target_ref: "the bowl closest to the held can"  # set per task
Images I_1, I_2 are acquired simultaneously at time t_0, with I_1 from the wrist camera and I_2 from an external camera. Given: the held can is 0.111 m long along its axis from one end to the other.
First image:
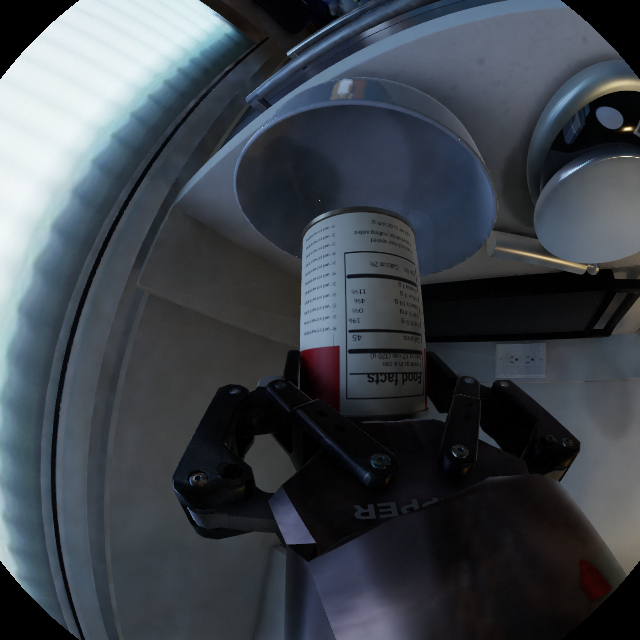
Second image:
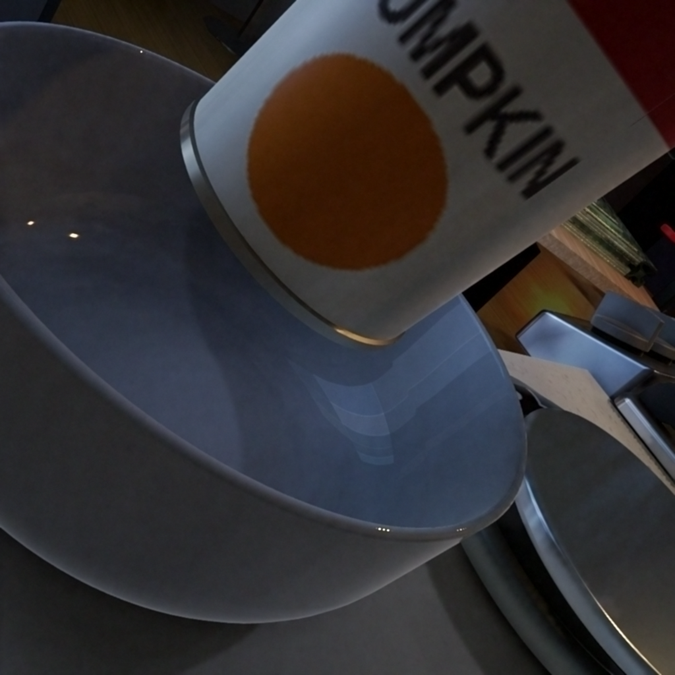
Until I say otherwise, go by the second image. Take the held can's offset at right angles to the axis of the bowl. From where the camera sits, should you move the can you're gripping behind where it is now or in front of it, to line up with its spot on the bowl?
Behind
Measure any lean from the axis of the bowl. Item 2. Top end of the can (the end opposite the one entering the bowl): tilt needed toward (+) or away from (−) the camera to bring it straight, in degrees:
-2.5°
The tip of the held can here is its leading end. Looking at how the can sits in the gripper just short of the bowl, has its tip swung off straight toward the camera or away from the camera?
Its tip has swung 2.5° away from the camera.
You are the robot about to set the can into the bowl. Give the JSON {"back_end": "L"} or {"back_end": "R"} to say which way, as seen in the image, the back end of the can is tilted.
{"back_end": "R"}
